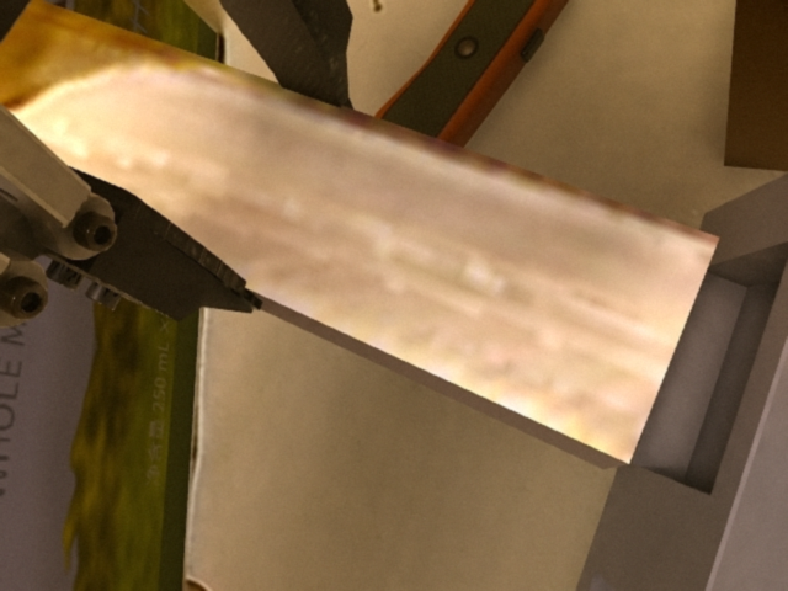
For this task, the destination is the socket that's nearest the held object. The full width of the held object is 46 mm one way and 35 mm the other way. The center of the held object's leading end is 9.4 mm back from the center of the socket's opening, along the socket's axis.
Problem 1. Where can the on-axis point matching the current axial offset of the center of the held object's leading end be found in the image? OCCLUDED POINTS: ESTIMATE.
[660, 348]
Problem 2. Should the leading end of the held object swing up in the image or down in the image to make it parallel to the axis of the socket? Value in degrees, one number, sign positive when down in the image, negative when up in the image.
-1
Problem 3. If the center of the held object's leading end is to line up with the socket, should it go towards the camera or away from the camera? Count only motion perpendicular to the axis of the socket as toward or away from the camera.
Away
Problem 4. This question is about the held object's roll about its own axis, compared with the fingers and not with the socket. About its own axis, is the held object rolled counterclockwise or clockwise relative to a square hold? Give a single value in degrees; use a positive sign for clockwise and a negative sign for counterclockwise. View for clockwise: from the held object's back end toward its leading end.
1
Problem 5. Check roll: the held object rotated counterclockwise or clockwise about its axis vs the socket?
Counterclockwise
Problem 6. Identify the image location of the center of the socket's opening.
[703, 364]
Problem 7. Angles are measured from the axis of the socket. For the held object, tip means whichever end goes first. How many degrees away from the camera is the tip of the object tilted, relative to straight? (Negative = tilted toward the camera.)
-14°
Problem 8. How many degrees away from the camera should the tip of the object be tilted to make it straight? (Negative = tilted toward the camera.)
14°
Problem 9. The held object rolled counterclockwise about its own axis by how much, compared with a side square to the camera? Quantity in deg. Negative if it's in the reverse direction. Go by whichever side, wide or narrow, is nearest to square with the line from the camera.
14
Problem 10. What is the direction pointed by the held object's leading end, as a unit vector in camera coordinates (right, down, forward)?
[0.88, 0.38, -0.27]
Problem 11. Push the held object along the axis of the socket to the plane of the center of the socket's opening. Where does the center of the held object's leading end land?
[699, 380]
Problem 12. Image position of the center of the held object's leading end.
[656, 364]
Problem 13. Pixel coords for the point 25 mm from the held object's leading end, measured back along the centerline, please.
[542, 317]
